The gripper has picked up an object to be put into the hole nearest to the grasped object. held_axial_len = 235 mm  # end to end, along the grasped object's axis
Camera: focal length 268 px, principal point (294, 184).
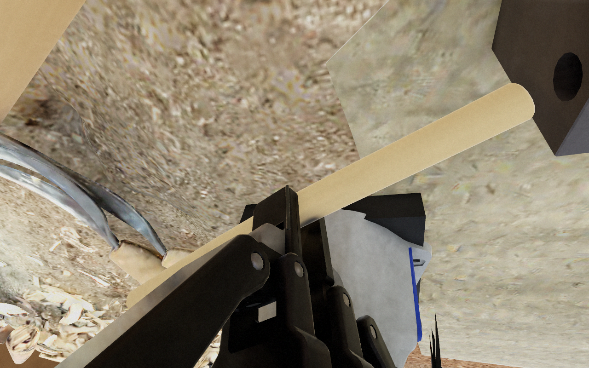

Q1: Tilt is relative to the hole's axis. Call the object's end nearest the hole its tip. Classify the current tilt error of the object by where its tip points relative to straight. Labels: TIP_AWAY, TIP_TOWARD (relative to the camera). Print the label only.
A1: TIP_TOWARD
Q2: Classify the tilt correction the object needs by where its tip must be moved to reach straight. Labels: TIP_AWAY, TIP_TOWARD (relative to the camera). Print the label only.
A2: TIP_AWAY
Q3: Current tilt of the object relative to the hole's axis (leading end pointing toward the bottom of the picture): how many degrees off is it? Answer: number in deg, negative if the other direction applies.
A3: -22
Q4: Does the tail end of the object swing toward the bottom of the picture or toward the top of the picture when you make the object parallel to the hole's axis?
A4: up
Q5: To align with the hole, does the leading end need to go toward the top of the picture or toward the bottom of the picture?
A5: up
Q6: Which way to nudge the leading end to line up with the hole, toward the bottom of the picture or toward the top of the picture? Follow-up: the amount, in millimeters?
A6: up, 4.1 mm
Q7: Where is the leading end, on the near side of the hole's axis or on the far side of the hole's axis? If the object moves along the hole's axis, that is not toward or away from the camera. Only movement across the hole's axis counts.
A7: near side
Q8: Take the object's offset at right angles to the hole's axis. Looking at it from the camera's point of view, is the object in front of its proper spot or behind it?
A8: front
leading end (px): (523, 98)
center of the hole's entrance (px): (566, 77)
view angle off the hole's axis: 64°
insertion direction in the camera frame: [0.93, -0.12, -0.34]
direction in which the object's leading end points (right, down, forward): [0.79, -0.46, -0.41]
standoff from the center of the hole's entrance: 13.5 mm
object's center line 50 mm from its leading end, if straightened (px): (369, 127)
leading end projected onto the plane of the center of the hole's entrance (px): (575, 89)
